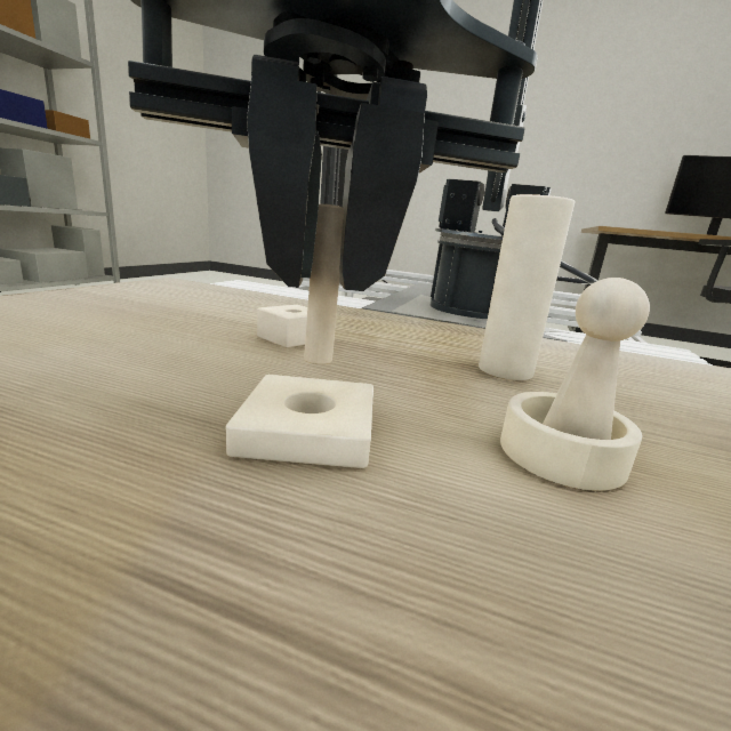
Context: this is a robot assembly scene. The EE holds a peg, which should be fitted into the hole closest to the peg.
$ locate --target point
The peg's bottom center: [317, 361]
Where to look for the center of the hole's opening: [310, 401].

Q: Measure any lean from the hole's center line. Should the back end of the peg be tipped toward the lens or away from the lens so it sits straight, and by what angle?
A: Toward the lens, 4°
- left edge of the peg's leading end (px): [303, 360]
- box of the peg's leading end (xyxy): [303, 357, 332, 365]
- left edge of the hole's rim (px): [284, 400]
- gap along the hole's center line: 17.0 mm
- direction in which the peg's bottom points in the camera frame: [-0.11, 0.96, 0.26]
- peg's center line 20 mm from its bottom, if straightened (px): [321, 298]
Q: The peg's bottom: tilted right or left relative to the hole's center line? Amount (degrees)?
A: left, 1°
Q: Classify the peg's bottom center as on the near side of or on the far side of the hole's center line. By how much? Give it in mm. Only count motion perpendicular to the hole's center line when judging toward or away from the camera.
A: near side, 6.7 mm
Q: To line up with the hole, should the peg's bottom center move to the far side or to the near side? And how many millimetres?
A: far side, 6.7 mm
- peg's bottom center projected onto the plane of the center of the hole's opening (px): [315, 410]
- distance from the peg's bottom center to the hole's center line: 6.9 mm
